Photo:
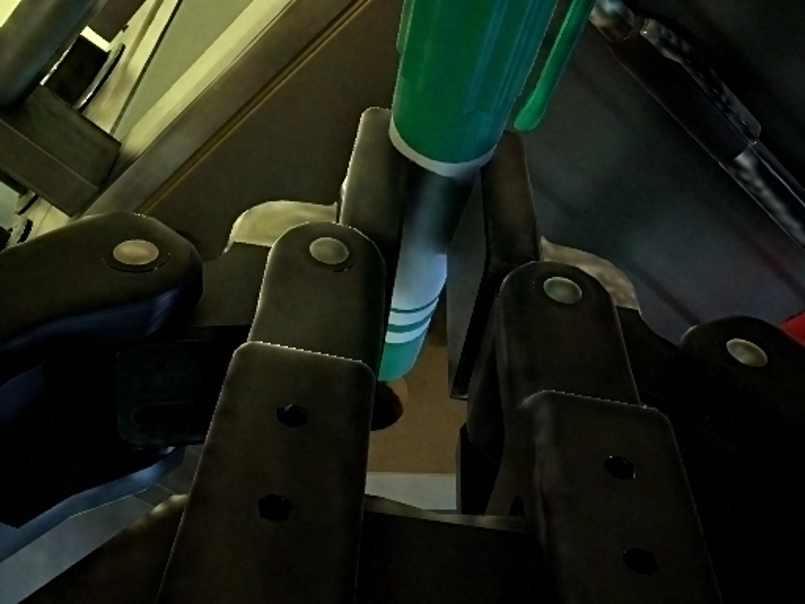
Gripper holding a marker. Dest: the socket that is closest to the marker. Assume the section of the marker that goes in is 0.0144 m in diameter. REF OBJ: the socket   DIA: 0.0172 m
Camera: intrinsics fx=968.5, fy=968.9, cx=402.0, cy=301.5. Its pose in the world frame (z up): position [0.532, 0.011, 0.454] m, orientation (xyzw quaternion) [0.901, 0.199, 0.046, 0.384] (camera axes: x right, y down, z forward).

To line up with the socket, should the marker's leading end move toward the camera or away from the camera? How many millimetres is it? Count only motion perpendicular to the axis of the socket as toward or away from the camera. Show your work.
Leading end at (382, 348), socket at (369, 393)
Gap along the axis ≈ 14.5 mm
Pushed straight in, it lands at (375, 375)
Its miss has a component of 18.7 px away from the camera
Scale that way ≈ 4.19 px/mm
Offset = 18.7 / 4.19 = 4.5 mm
Answer: 4.5 mm toward
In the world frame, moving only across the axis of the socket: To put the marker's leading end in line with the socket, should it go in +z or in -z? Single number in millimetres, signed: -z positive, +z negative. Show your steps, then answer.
Move right ≈ -0.3 mm, along [0.97, 0.21, 0.12]
Move away from the camera ≈ -4.5 mm, along [0.05, 0.30, -0.95]
z: -0.3 × 0.12 + -4.5 × -0.95 = 4.2 mm
Answer: -4.2
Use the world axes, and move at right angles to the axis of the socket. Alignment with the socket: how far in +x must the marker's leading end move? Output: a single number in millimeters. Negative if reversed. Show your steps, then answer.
Move right ≈ -0.3 mm, along [0.97, 0.21, 0.12]
Move away from the camera ≈ -4.5 mm, along [0.05, 0.30, -0.95]
x: -0.3 × 0.97 + -4.5 × 0.05 = -0.5 mm
Answer: -0.5
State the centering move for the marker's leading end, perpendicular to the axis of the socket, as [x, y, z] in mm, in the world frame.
[-0.5, -1.4, 4.2]
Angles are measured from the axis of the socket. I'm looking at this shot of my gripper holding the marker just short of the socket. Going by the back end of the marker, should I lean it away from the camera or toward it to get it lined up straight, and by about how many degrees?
Away from the camera, 4°
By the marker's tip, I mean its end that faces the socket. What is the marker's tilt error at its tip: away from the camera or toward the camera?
The tip is off by 4° away from the camera.
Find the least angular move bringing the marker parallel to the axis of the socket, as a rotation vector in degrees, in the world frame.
[-4, -1, 0]
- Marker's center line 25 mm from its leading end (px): (396, 301)
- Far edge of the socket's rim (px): (378, 358)
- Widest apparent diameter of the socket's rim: 79 px
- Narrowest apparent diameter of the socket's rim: 72 px
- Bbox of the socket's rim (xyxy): [329, 357, 407, 430]
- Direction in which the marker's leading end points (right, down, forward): [-0.12, 0.39, 0.91]
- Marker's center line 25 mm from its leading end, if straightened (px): (398, 292)
